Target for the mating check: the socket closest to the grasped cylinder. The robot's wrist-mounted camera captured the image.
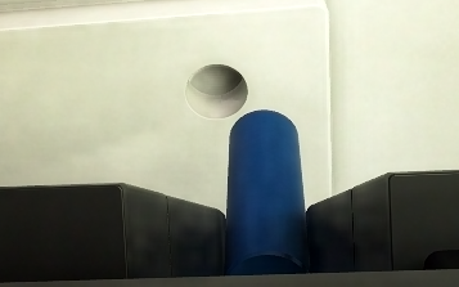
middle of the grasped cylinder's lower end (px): (263, 138)
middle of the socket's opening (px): (216, 92)
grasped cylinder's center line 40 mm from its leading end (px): (267, 254)
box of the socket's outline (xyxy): [185, 64, 246, 119]
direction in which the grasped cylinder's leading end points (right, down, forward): [0.04, -0.43, 0.90]
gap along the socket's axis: 33.4 mm
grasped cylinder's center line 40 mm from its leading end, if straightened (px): (280, 250)
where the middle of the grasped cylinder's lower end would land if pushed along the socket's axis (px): (254, 72)
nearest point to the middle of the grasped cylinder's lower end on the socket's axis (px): (220, 160)

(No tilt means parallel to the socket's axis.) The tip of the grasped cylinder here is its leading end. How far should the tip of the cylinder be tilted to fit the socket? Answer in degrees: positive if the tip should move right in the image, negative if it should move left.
-4°

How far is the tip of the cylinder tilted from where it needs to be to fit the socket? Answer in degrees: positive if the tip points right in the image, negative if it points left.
+4°

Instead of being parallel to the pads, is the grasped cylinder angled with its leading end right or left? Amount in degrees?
0°

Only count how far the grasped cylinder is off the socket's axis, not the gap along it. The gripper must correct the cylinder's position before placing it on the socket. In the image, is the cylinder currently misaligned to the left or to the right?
To the right

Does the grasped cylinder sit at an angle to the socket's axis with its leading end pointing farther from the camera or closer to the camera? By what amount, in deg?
closer, 1°

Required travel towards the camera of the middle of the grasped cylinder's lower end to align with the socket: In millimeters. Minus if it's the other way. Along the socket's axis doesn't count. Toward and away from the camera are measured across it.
-5.0

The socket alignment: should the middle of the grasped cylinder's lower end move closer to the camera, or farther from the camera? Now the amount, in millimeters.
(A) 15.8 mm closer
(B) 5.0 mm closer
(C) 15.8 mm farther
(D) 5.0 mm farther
D
